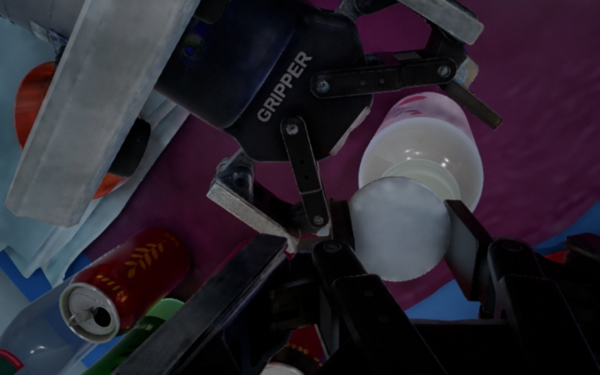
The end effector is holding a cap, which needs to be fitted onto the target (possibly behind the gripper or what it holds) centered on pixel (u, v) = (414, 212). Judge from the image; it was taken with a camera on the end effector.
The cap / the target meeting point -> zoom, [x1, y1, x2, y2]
[280, 130, 510, 360]
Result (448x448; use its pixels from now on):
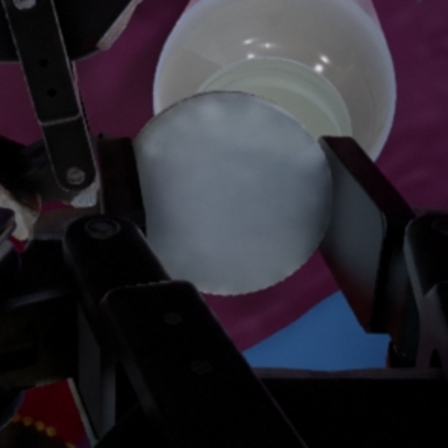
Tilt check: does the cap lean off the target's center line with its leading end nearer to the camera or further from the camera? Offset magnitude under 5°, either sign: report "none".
Further
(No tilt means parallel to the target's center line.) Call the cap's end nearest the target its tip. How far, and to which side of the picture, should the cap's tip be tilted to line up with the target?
11° to the right
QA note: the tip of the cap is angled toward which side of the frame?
Left
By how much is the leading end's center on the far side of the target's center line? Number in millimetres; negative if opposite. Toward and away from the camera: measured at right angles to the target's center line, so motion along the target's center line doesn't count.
-2.8
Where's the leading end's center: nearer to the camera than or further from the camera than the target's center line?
Nearer
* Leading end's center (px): (220, 184)
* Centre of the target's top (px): (262, 160)
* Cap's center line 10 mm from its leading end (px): (228, 199)
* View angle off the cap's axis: 19°
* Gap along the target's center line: 23.5 mm
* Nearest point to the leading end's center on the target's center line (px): (259, 202)
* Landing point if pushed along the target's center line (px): (227, 144)
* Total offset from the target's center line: 8.5 mm
